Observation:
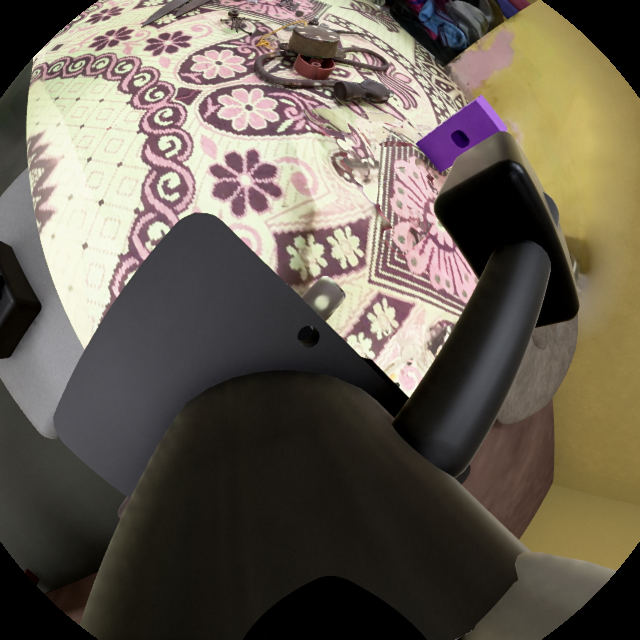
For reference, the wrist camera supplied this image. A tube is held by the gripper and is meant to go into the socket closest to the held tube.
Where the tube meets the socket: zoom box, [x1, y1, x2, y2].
[250, 30, 570, 350]
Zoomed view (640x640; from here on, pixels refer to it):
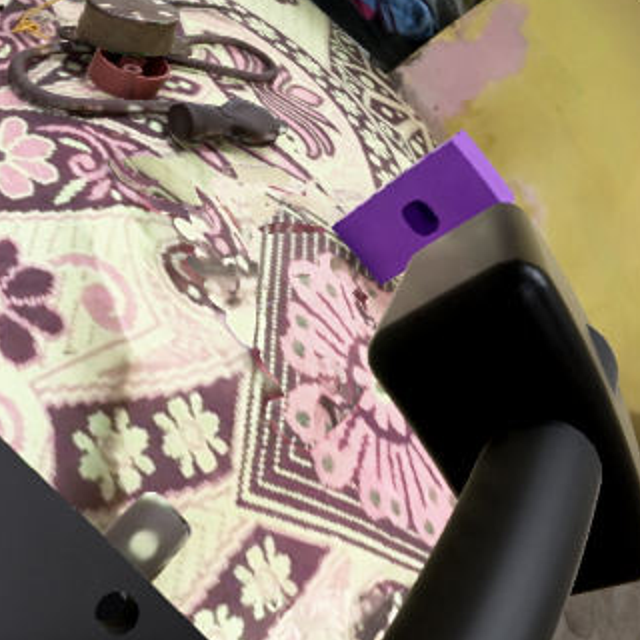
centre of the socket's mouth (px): [420, 218]
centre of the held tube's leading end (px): [169, 511]

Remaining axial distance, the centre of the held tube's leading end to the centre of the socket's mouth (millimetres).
Unclear at this size: about 199 to 231 mm. A closer look would help.
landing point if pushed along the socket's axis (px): [400, 229]
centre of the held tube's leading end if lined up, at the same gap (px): [196, 505]
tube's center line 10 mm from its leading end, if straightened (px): [149, 536]

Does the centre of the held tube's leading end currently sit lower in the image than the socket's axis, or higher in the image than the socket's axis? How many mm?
12.3 mm lower

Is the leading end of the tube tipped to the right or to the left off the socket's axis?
right

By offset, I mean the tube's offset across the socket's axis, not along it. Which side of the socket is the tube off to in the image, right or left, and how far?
Left, 8.1 mm
